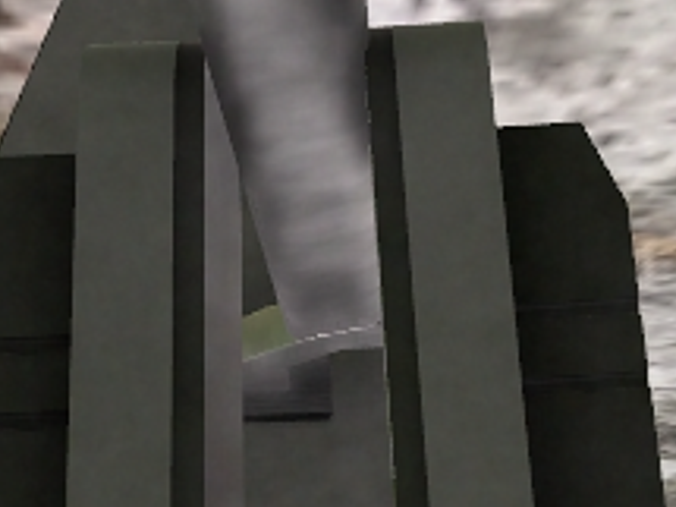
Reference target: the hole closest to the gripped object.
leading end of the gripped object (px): (342, 361)
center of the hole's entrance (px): (202, 391)
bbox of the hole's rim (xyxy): [70, 355, 332, 428]
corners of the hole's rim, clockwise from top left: (72, 363), (331, 355), (332, 420), (70, 428)
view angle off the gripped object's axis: 12°
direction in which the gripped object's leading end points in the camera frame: [-0.02, 0.27, 0.96]
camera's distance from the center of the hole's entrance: 18.2 cm

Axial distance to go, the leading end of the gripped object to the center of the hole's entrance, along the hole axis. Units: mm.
Hard to tell from nearly end-on: probably 0 to 10 mm. A look from the side would settle it.
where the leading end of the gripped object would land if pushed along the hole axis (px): (343, 365)
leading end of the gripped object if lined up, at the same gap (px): (200, 387)

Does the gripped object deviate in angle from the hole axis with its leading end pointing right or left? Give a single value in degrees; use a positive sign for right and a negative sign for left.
+1

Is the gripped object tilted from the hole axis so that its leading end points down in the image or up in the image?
up

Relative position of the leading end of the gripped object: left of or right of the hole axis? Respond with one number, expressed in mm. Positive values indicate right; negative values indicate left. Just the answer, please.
+13.8

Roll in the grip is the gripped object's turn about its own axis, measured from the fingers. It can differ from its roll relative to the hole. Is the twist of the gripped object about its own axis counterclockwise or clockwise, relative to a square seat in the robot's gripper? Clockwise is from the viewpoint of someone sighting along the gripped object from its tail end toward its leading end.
counterclockwise

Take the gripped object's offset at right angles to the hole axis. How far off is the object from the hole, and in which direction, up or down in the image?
2.7 mm up

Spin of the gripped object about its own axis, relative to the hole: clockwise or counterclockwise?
counterclockwise
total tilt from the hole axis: 2°
